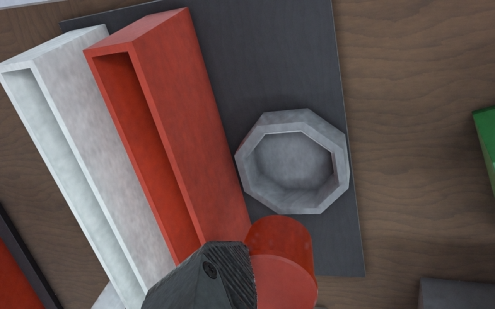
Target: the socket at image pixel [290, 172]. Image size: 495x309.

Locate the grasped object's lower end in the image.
(279,241)
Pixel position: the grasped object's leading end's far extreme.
(272,264)
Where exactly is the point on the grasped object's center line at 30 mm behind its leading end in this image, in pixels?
(271,285)
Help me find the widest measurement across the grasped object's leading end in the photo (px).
65 px
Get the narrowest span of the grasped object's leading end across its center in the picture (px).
50 px
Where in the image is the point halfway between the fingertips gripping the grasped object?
(267,276)
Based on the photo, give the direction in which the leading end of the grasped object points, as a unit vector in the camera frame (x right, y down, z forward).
[0.19, -0.46, 0.87]
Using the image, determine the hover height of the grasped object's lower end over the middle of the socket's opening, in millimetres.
18.1 mm
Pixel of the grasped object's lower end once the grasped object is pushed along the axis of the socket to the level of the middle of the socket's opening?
(286,217)
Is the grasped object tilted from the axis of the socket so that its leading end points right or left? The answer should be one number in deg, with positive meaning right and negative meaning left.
-4
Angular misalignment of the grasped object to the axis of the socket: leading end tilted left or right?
left
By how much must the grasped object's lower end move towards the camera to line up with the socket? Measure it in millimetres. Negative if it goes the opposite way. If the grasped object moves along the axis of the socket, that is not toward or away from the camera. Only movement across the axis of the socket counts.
29.4
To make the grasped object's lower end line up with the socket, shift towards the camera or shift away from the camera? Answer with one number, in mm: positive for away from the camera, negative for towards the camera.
-29.4
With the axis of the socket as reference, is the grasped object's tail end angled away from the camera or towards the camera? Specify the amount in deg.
towards, 6°
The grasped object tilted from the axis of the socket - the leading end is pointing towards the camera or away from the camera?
away
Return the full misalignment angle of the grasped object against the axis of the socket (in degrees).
7°
